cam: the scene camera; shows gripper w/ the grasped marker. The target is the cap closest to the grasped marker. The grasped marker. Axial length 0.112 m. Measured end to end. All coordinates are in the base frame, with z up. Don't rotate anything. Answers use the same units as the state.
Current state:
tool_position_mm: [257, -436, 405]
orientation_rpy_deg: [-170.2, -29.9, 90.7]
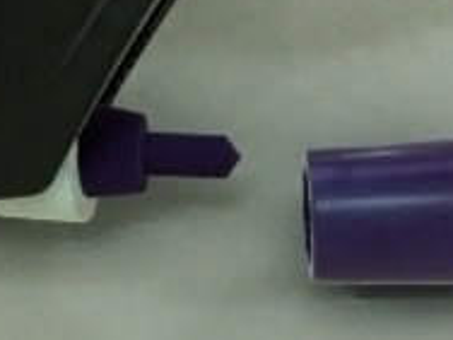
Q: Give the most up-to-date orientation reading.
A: [-170.2, -29.9, 90.7]
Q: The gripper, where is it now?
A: [257, -436, 405]
